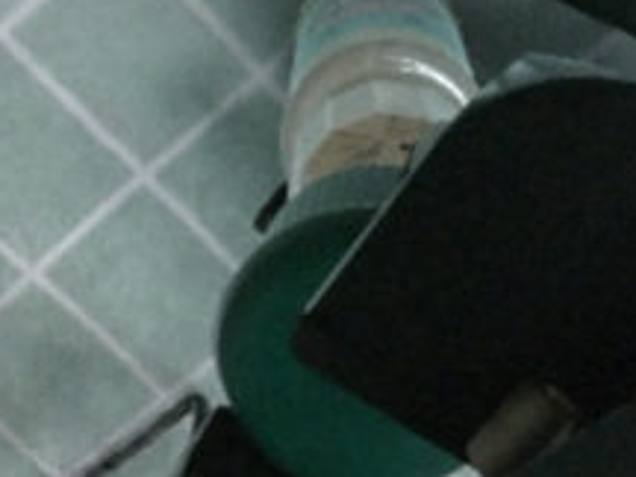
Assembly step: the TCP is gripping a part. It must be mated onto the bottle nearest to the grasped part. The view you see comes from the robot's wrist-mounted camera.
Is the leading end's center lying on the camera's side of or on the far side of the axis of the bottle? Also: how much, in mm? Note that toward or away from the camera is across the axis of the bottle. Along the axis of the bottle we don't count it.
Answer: 2 mm to the far side
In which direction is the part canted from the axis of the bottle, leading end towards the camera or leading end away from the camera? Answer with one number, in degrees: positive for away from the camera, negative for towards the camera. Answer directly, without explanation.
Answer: 2.0
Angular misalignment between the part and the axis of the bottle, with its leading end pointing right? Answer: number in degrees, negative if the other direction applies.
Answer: 4.0
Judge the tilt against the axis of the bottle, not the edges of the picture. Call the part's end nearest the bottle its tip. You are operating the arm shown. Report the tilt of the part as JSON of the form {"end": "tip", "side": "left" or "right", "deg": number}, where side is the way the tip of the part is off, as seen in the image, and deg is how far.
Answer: {"end": "tip", "side": "right", "deg": 4.0}
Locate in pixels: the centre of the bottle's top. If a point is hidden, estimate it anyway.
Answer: (390, 204)
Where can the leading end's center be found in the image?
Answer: (381, 280)
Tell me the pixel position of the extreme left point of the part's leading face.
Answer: (258, 286)
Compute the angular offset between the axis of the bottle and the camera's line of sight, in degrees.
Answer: 22.8
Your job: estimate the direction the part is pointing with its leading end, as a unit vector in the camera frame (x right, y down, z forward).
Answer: [0.05, -0.31, 0.95]
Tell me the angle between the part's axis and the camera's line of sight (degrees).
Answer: 25.0
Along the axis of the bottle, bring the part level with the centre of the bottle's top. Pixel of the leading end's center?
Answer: (377, 217)
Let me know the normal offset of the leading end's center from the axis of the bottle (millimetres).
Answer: 3
